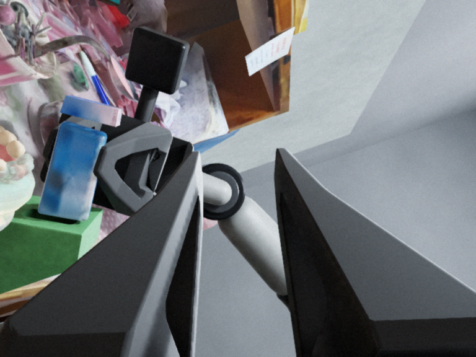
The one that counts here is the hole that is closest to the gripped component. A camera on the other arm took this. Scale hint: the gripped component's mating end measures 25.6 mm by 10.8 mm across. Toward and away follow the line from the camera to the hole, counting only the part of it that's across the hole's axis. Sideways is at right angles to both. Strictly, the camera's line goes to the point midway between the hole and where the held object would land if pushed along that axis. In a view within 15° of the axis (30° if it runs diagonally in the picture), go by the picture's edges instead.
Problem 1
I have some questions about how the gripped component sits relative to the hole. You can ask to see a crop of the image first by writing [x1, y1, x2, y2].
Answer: [0, 60, 180, 240]
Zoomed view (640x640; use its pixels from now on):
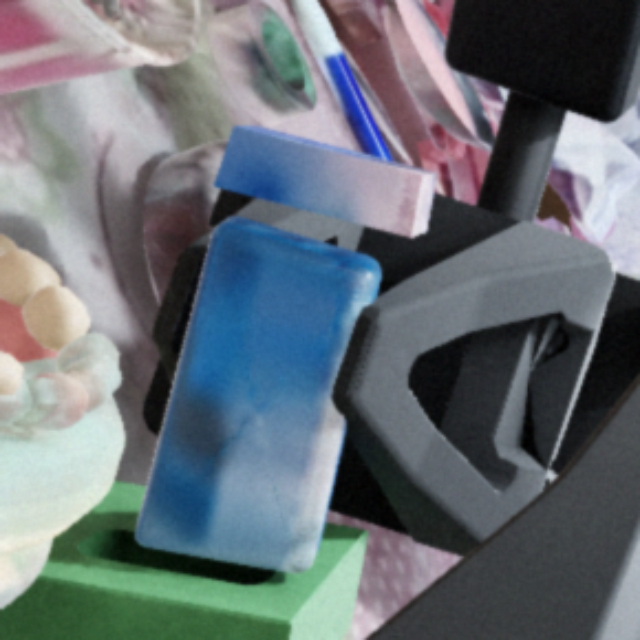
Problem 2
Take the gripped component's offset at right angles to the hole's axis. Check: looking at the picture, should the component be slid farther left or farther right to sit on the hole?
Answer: Farther left
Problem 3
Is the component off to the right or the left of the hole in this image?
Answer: The right
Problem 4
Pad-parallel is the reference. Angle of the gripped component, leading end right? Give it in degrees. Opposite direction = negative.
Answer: 4
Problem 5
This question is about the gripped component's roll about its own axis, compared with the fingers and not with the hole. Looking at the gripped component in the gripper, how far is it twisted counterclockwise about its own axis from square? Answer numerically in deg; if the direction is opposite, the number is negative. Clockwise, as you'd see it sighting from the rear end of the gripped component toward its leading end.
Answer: 13
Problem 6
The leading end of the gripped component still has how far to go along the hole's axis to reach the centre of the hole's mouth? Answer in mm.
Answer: 2 mm
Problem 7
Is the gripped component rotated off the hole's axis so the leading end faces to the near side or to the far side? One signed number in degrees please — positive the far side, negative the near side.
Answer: 1
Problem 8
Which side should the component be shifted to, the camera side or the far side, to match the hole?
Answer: The far side, 3 mm.
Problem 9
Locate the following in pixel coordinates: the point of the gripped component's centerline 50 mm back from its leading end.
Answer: (286, 242)
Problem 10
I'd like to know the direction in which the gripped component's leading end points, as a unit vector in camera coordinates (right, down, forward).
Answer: [-0.27, 0.94, 0.19]
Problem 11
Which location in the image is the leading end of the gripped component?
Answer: (226, 556)
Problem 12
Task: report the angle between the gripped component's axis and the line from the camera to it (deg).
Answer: 68 deg
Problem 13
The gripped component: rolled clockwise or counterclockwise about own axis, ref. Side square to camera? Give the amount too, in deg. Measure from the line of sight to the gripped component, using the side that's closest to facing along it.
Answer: clockwise, 8 deg
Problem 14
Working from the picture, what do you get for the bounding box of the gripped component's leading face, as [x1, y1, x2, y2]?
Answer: [130, 531, 315, 580]
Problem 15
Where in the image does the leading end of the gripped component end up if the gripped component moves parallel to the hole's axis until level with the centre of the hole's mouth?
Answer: (224, 568)
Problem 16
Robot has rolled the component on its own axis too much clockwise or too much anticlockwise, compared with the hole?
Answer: anticlockwise
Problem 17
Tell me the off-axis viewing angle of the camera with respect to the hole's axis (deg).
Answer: 69 deg
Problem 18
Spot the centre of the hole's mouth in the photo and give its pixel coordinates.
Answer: (181, 556)
